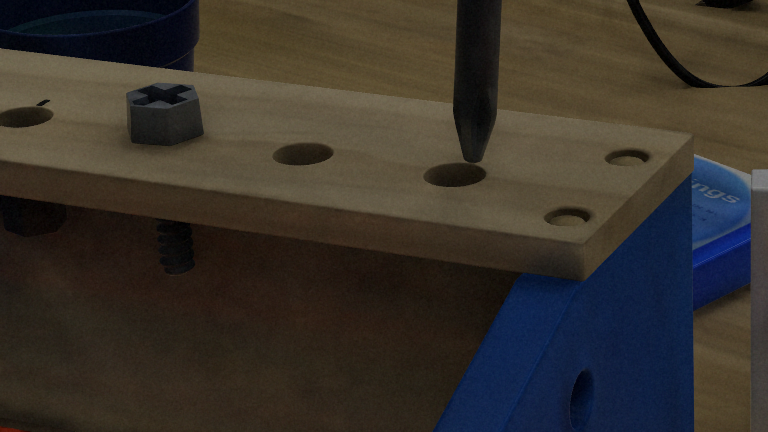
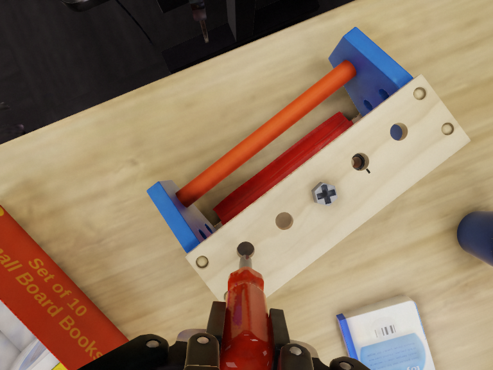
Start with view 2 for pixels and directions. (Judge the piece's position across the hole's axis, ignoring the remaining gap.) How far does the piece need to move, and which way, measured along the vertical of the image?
5 mm toward the top
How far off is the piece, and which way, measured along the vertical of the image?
5 mm toward the bottom
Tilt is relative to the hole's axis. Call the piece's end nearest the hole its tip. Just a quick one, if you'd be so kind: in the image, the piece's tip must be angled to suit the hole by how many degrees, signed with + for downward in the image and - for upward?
+5°
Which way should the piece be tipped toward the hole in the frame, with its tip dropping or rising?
dropping
